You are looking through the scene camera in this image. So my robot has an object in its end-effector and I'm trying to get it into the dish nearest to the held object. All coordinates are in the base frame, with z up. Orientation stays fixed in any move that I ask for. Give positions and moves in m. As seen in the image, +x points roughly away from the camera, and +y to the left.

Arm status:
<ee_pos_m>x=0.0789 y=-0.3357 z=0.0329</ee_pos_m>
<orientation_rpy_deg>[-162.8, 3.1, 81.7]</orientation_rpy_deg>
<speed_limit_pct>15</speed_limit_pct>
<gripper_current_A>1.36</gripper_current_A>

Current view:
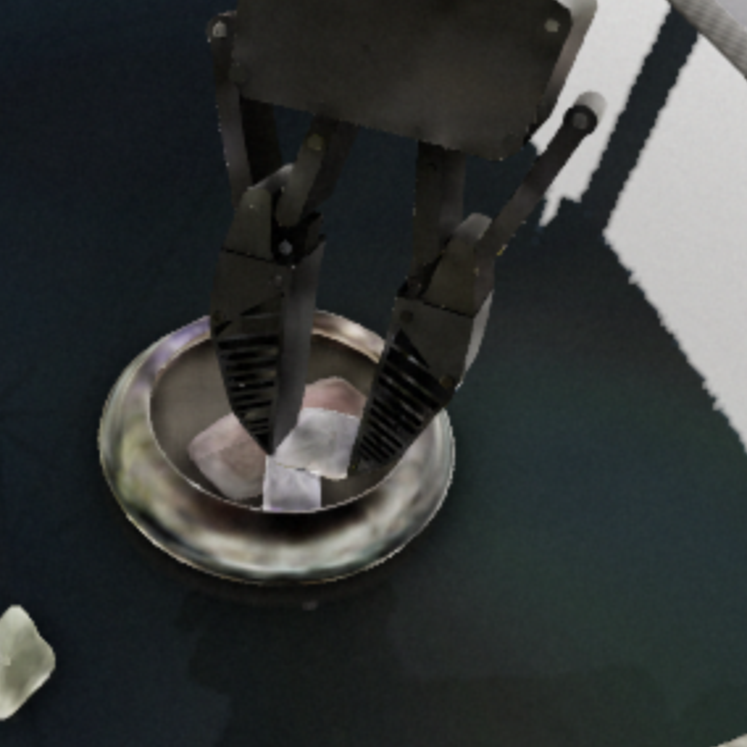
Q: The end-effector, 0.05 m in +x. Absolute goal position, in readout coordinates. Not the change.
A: x=0.1289 y=-0.3357 z=0.0329
